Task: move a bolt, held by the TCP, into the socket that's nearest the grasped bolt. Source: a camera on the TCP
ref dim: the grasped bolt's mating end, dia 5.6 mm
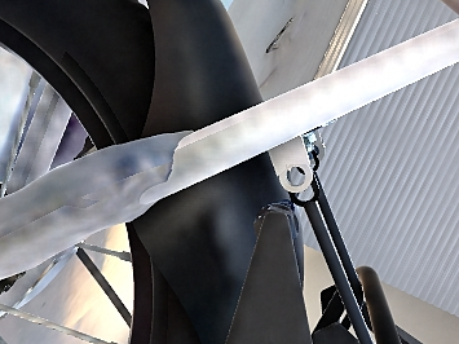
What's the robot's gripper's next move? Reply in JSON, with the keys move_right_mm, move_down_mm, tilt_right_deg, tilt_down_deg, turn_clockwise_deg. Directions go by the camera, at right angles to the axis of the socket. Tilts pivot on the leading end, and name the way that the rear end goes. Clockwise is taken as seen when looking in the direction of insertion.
{"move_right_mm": 0.2, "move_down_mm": -4.2, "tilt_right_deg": 0, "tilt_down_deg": 1, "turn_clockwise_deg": 0}
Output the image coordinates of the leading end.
(285, 208)
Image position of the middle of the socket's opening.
(295, 176)
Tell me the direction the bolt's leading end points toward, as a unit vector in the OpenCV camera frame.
[0.04, -0.05, 1.00]
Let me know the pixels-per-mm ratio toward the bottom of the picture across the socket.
2.7
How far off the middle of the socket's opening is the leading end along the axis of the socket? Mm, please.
Hard to tell from nearly end-on: probably 19 to 37 mm. A look from the side would help.
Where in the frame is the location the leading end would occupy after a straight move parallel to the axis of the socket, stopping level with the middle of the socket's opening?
(295, 187)
